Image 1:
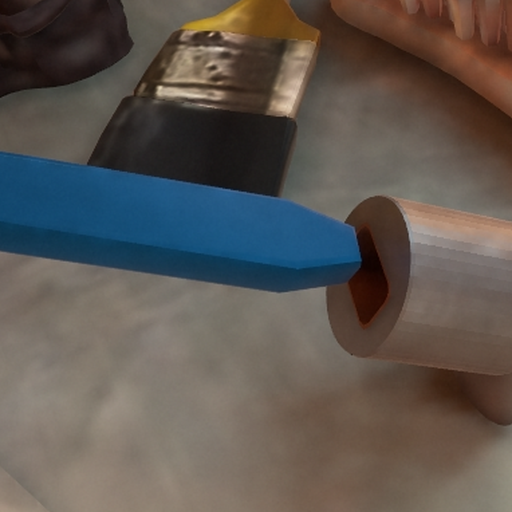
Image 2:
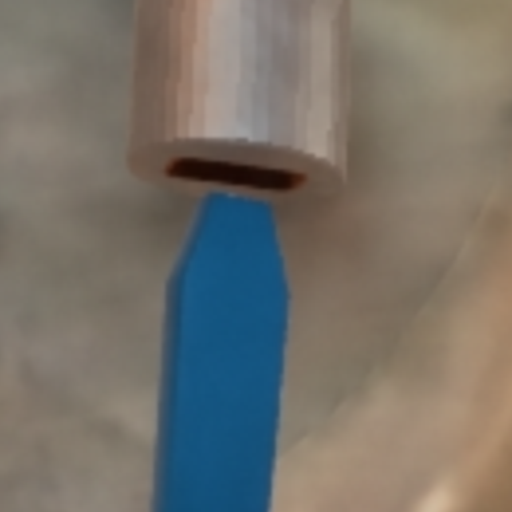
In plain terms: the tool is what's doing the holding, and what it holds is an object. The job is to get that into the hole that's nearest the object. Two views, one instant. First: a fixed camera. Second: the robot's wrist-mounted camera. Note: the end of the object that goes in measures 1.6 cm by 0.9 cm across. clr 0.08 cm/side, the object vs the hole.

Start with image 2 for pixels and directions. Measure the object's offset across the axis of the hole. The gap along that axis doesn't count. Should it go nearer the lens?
No
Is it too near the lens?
Yes
